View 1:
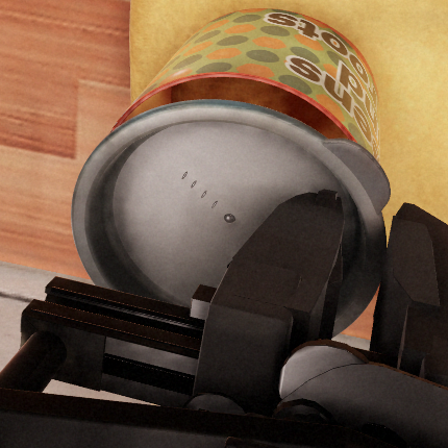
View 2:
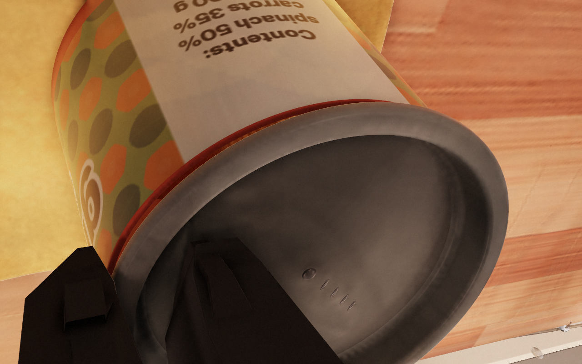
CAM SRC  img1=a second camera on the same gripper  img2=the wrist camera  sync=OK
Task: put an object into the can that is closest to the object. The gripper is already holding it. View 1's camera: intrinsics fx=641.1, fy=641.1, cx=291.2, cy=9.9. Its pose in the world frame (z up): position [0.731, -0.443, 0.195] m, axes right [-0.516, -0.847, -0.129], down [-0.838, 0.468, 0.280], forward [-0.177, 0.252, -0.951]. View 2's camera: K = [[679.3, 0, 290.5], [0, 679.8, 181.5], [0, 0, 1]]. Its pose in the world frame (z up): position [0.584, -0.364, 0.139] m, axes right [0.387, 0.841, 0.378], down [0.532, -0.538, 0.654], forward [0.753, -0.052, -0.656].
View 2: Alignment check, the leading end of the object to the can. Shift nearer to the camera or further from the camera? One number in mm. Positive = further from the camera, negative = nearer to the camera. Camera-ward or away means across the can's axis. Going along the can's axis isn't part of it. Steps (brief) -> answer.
View 2: leading end at (307, 266), can at (298, 258)
View 1: leading end at (231, 222), can at (234, 206)
Let g be the gap along the axis, d the offset away from view 2's camera, and s the offset to the right in view 2
s ≈ 0.7 mm
In view 2 it looks 1.7 mm out along the axis: 0.82 g + 0.57 d = 1.7
In view 1 it looks 3.1 mm out along the axis: 0.58 g - 0.59 d + 0.56 s = 3.1
Solving: g = 3.1 mm, d = -1.5 mm
Answer: +1.5

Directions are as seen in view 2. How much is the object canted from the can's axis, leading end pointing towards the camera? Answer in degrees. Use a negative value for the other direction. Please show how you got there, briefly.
If it were straight, the object would be seen about 56° from end-on
It's seen about 50° from end-on
Its back end leans 56 - 50 = 6° nearer to the camera, so its leading end points further from the camera
Answer: -6

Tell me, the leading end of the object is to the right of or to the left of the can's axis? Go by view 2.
right

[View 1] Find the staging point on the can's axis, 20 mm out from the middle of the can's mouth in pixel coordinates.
(211, 266)

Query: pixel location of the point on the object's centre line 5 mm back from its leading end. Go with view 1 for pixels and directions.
(226, 238)

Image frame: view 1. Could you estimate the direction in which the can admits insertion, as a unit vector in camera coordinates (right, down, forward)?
[0.13, -0.28, 0.95]

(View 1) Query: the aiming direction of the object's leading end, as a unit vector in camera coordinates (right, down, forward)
[0.11, -0.37, 0.92]

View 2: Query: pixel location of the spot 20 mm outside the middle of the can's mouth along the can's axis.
(351, 358)

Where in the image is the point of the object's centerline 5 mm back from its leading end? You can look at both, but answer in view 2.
(319, 288)

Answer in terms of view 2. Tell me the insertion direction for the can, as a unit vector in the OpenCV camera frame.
[-0.38, -0.65, 0.66]

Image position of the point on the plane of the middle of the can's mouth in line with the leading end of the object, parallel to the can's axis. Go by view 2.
(299, 252)

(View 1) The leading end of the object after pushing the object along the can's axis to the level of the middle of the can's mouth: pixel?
(234, 213)

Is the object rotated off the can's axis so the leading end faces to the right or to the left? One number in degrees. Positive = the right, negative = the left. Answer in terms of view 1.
-3

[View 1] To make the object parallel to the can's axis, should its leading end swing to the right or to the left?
right

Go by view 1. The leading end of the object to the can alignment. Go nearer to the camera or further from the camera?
nearer
